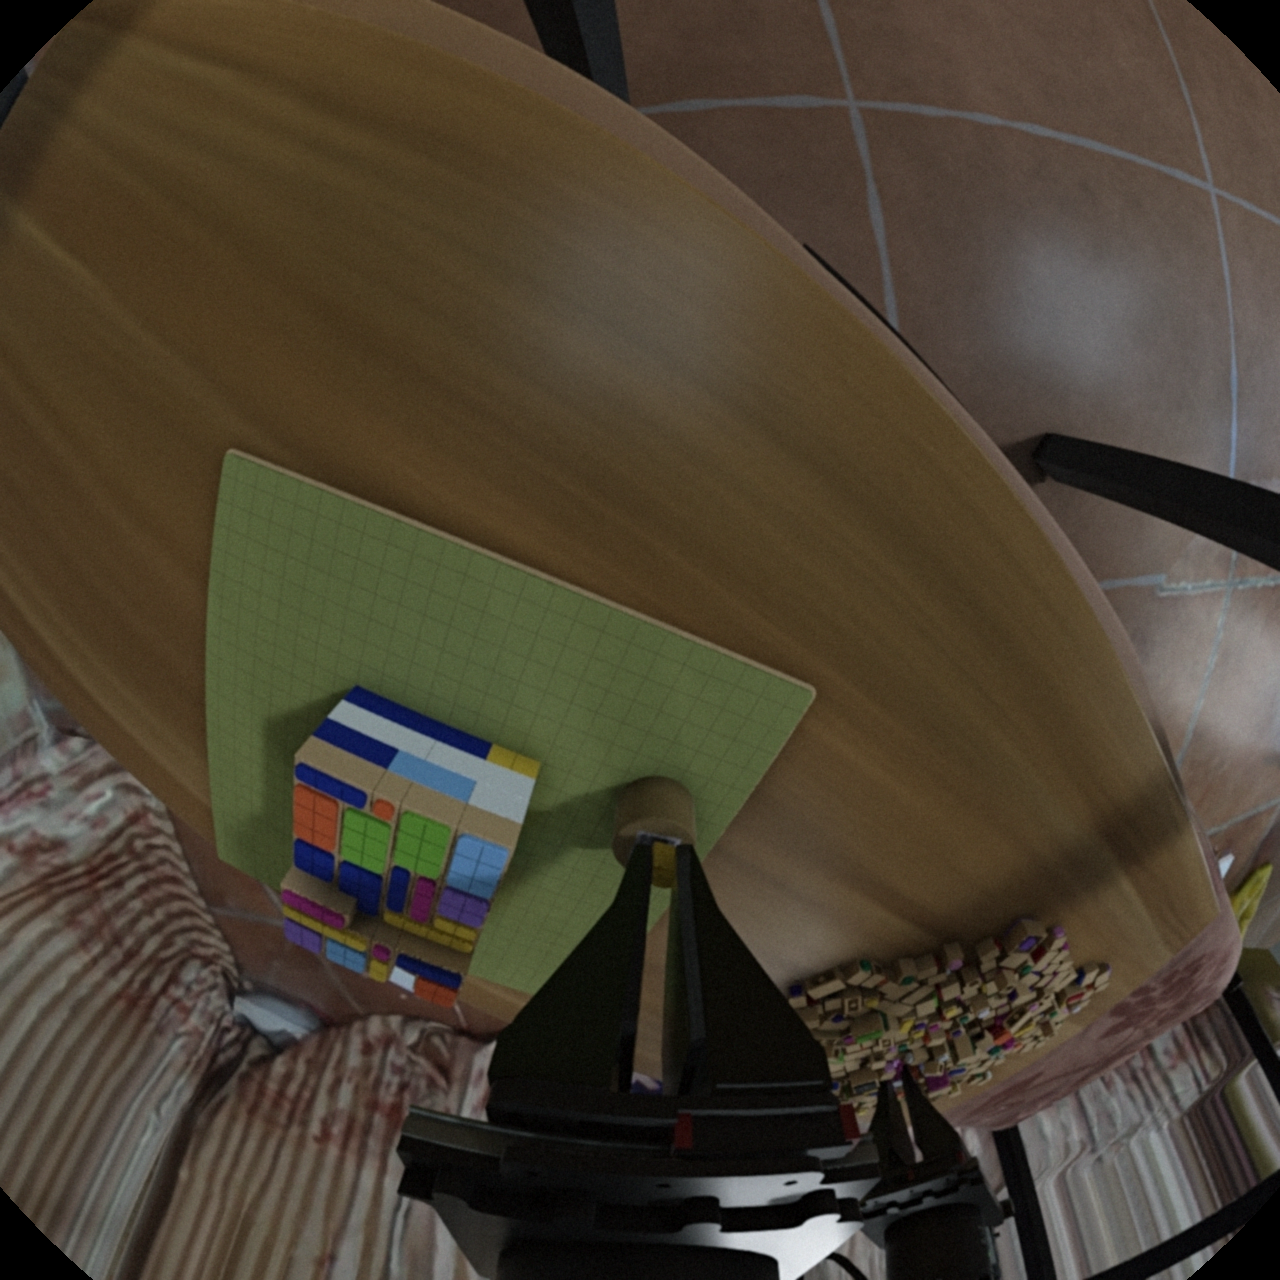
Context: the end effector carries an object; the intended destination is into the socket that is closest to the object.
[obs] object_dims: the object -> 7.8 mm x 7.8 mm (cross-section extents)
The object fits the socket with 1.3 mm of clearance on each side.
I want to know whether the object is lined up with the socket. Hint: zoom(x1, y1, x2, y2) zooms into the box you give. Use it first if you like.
zoom(590, 790, 700, 900)
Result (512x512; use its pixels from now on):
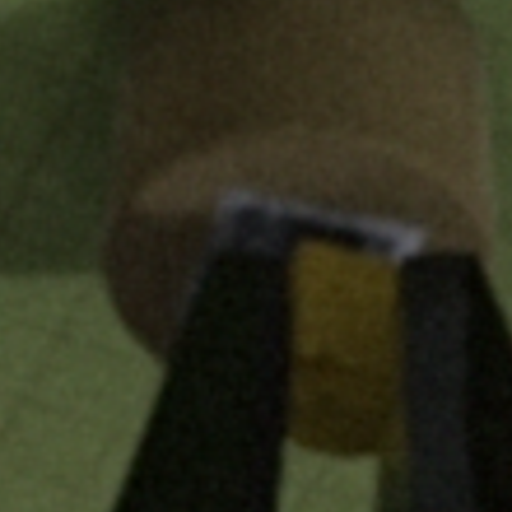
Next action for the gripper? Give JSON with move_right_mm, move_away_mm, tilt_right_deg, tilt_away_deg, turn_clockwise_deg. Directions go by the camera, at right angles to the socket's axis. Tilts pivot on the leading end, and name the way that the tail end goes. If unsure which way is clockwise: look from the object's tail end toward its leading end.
{"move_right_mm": -2.8, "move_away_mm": 0.7, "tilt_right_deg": 1, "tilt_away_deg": 0, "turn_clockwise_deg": -3}
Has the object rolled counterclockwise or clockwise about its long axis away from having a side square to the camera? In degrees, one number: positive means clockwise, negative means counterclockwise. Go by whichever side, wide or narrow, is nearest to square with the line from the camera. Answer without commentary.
19
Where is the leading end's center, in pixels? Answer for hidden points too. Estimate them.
(341, 295)
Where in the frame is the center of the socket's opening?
(298, 278)
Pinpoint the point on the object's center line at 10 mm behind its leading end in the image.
(338, 411)
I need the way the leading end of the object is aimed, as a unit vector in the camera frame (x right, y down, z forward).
[0.05, -0.41, 0.91]
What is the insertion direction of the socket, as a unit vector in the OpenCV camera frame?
[0.04, -0.41, 0.91]
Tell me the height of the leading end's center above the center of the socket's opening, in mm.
2.2
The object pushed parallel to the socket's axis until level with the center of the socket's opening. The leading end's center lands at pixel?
(342, 271)
